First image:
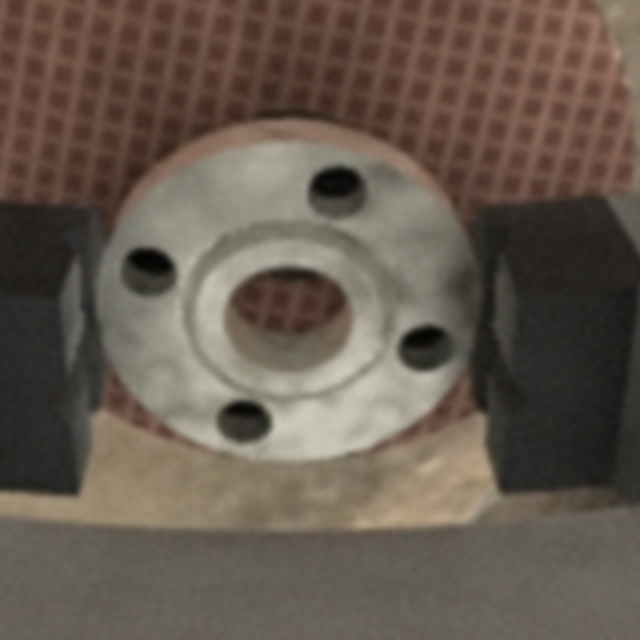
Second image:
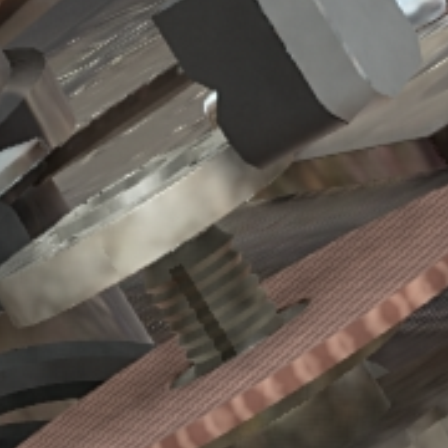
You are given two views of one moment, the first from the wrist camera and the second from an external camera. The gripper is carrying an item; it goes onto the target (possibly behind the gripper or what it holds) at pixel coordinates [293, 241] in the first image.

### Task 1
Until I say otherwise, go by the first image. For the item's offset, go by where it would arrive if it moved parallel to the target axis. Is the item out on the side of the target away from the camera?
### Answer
Yes
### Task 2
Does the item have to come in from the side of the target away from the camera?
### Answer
Yes
